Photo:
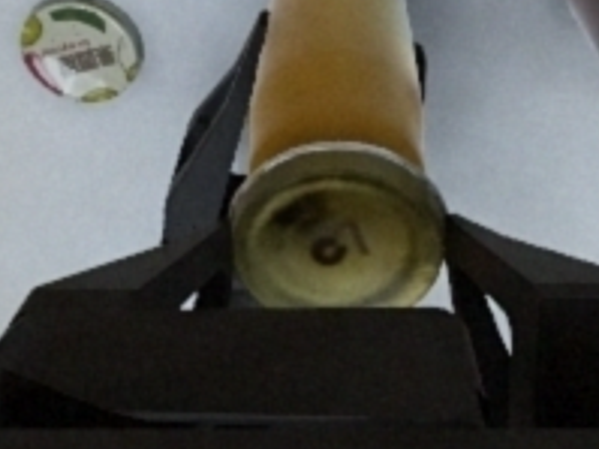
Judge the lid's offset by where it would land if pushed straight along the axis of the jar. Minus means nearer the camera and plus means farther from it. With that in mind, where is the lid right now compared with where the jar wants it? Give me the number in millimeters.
-2 mm
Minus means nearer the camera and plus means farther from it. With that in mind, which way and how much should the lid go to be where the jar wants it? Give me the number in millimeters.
+2 mm
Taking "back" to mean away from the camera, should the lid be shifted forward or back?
back
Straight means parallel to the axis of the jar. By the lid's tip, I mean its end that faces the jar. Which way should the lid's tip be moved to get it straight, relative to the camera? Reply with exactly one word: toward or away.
toward
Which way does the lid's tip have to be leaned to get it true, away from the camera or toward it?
Toward
